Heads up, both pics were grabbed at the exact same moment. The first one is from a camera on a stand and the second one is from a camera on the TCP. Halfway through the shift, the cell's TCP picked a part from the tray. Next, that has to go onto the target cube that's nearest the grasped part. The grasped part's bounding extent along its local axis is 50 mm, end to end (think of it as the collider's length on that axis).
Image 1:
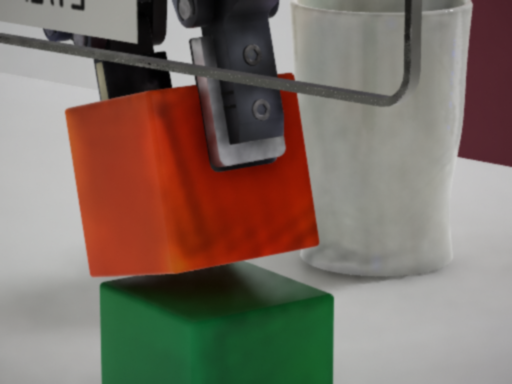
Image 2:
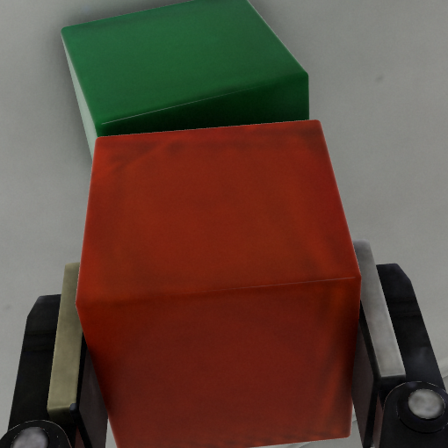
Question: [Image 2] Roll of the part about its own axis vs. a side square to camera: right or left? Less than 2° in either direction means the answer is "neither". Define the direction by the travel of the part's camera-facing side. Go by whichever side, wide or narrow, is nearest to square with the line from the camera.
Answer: neither
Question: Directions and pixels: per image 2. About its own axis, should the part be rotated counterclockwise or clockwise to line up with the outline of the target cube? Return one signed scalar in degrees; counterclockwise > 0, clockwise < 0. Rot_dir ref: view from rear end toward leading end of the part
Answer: 1
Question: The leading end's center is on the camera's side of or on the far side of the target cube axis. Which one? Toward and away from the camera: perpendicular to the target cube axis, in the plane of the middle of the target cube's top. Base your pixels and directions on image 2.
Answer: Far side
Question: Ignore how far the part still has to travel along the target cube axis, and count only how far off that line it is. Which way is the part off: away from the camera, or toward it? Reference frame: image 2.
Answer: away
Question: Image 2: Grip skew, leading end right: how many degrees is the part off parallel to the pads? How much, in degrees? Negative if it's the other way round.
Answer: 0
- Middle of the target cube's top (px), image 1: (215, 287)
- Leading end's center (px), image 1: (203, 262)
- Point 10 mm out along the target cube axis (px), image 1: (215, 254)
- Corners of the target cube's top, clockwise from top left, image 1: (96, 281), (235, 255), (337, 293), (193, 324)
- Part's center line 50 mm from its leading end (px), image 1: (177, 90)
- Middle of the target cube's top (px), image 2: (216, 183)
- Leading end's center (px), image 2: (217, 211)
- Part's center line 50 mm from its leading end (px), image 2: (229, 380)
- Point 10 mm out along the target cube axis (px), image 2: (229, 208)
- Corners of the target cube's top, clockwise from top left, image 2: (93, 124), (311, 72), (313, 230), (131, 283)
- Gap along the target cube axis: 7.4 mm
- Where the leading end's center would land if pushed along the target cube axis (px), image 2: (208, 193)
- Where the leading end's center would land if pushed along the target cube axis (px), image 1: (204, 286)
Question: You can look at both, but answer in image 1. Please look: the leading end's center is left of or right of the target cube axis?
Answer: Left
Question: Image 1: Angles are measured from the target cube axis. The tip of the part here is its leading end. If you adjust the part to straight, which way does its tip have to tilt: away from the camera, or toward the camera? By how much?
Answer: Away from the camera, 12 degrees
